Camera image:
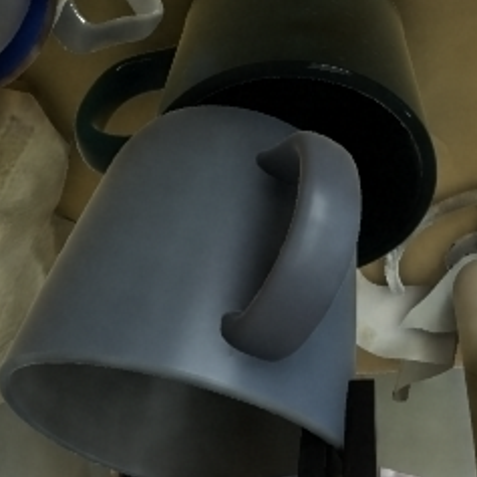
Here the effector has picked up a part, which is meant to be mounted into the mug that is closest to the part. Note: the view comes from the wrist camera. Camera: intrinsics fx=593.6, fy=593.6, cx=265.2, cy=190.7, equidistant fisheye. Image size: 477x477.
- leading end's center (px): (233, 198)
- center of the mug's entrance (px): (289, 192)
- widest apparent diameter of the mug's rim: 271 px
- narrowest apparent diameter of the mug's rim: 197 px
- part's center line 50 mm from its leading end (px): (198, 330)
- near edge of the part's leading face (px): (235, 104)
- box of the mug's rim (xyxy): [154, 78, 424, 275]
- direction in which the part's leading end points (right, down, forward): [0.16, -0.71, 0.68]
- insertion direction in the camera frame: [0.05, -0.70, 0.71]
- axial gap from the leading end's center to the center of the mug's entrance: 4 mm
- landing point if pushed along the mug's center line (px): (234, 188)
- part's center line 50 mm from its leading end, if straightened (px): (217, 330)
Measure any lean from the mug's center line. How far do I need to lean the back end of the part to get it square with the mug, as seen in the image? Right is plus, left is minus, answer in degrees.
6°
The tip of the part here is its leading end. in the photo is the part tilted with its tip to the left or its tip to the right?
right
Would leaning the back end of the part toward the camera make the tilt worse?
No
